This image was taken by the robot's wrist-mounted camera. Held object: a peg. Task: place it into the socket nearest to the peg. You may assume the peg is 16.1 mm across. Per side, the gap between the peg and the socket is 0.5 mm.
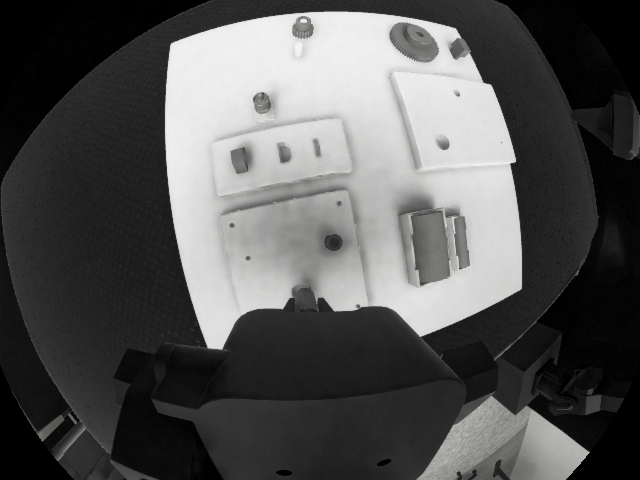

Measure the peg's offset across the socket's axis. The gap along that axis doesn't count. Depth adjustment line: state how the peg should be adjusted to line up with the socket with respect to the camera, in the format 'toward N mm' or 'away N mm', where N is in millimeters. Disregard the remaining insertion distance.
toward 3.0 mm
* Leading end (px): [304, 296]
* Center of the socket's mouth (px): [301, 292]
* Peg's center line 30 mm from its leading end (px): [306, 309]
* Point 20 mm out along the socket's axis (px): [302, 299]
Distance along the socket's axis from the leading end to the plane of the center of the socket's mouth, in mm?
Unclear at this size: probably 0 to 15 mm. A closer look would help.
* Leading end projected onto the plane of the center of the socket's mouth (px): [304, 295]
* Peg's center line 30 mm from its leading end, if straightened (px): [306, 309]
